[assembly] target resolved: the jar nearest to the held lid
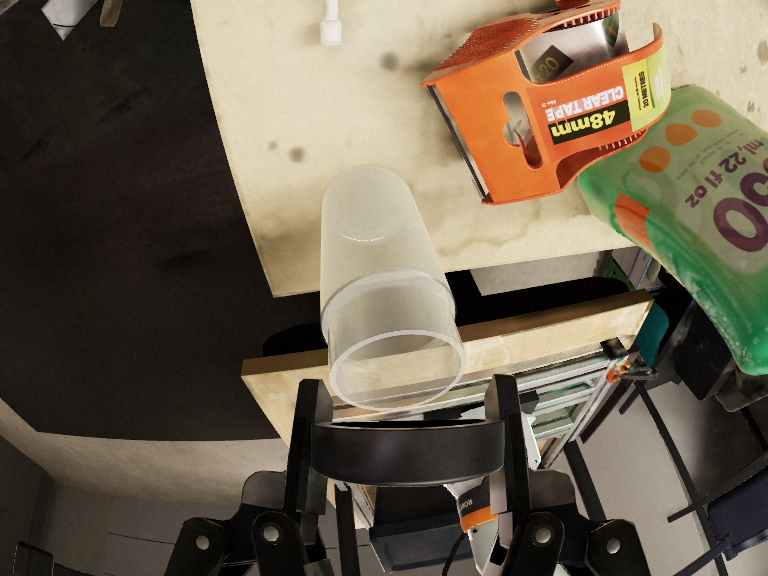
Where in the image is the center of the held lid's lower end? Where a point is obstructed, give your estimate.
(407, 423)
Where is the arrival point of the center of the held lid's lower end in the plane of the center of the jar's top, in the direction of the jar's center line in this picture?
(398, 375)
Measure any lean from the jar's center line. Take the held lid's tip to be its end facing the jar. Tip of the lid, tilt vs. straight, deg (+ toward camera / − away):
29°
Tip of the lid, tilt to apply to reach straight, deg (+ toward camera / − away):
-29°
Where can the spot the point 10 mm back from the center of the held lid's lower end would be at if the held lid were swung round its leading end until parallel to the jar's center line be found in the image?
(414, 457)
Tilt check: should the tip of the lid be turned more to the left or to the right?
left
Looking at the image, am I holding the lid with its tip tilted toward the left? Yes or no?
No
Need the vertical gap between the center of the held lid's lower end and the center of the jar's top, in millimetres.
16.1
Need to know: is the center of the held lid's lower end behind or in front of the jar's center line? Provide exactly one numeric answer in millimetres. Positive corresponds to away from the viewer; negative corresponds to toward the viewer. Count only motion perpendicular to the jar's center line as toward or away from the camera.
-0.5
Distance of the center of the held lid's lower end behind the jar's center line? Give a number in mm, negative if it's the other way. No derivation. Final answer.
-0.5
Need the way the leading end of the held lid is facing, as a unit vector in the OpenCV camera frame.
[-0.01, -0.95, 0.32]
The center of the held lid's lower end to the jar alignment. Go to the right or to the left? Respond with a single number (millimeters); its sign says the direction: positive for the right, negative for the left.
0.2
